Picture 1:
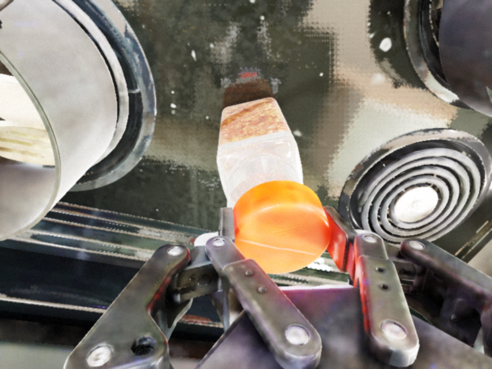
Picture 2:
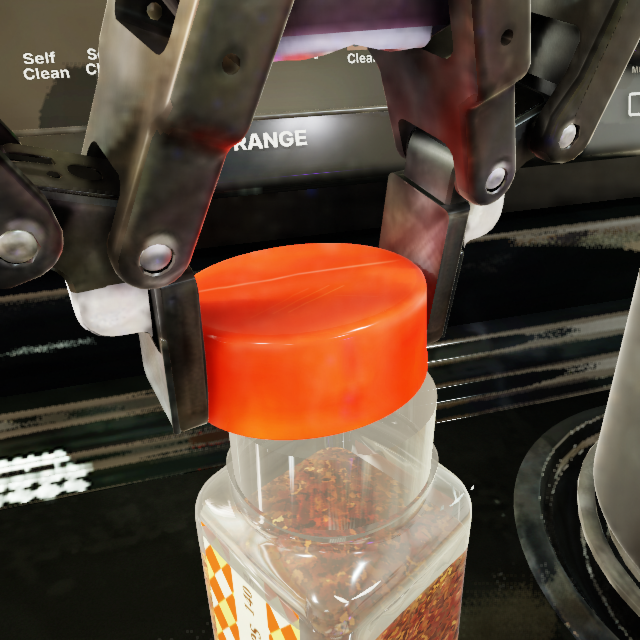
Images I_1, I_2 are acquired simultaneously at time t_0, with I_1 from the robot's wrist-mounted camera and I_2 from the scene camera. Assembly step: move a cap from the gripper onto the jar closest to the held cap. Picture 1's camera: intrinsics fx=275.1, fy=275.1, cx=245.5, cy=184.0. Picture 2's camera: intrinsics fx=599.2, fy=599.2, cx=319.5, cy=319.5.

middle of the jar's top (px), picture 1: (266, 208)
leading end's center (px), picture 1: (276, 216)
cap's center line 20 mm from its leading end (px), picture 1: (281, 241)
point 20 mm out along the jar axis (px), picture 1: (270, 229)
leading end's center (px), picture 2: (306, 369)
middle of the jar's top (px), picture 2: (330, 388)
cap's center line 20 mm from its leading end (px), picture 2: (297, 289)
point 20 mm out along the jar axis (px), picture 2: (328, 313)
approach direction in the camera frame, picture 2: [0.03, 0.89, 0.46]
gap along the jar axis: 6.1 mm
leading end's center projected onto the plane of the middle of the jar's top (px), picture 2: (307, 391)
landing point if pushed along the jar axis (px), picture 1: (274, 210)

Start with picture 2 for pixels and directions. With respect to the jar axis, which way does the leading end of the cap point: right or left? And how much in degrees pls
right, 3 degrees

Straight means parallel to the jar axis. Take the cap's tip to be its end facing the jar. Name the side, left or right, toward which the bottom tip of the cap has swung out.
right

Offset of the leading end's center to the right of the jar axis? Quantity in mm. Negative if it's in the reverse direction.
-5.6

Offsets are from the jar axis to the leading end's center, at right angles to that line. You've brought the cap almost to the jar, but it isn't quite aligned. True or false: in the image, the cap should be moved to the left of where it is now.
False

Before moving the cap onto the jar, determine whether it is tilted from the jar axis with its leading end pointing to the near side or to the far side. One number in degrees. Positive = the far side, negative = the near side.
-2

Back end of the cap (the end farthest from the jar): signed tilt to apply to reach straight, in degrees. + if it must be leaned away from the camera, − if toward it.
-2°

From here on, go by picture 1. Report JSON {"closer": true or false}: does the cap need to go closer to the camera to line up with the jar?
{"closer": true}
